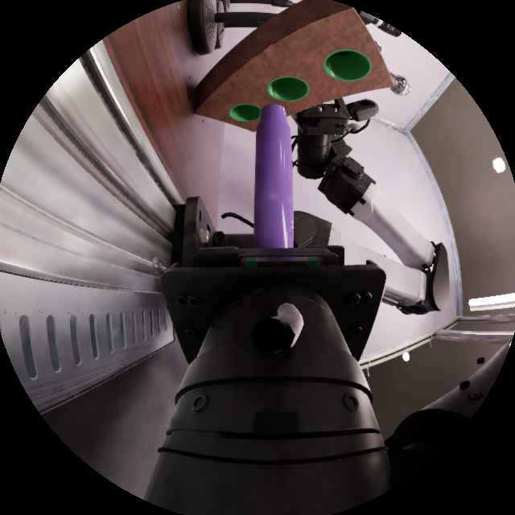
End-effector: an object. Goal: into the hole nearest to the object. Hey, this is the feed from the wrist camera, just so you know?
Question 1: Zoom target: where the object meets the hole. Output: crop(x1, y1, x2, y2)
crop(170, 10, 370, 210)
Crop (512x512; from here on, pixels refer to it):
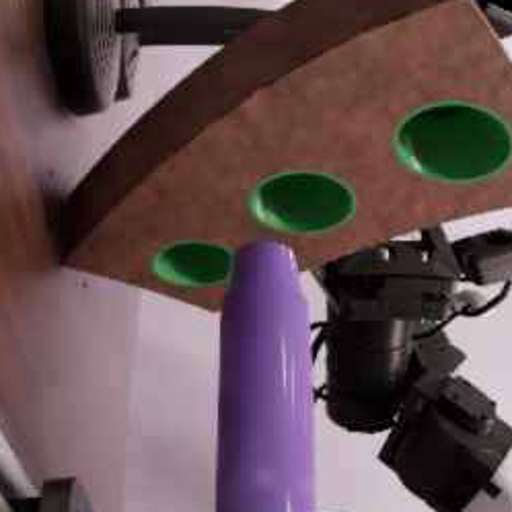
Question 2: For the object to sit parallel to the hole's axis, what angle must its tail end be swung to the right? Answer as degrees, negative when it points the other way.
0.8
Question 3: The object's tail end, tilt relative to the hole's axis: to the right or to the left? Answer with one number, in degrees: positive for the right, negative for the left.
-0.8
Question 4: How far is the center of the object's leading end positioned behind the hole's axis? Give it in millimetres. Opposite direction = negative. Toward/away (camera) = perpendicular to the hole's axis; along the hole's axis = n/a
8
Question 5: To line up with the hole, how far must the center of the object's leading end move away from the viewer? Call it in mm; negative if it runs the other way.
-8
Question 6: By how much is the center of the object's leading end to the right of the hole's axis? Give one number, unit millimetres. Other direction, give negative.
-16
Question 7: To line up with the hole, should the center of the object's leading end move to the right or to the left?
right
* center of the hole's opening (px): [302, 204]
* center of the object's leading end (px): [263, 257]
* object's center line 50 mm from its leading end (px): [265, 369]
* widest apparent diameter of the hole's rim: 100 px
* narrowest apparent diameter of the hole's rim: 58 px
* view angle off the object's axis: 53.3 degrees
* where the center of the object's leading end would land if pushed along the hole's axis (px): [261, 217]
